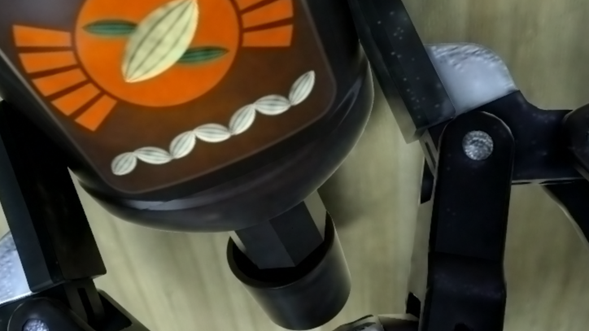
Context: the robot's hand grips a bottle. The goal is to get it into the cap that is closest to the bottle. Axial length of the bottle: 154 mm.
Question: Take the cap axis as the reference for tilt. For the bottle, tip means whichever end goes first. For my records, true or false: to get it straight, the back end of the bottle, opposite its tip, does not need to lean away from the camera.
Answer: False
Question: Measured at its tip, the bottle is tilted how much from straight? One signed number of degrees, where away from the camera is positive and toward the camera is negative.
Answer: +2°
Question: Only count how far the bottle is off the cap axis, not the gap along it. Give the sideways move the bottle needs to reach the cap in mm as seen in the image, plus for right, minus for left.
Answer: -2 mm
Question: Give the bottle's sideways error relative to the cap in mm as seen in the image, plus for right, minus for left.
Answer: +2 mm
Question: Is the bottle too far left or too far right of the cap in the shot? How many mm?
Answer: Right, 2 mm
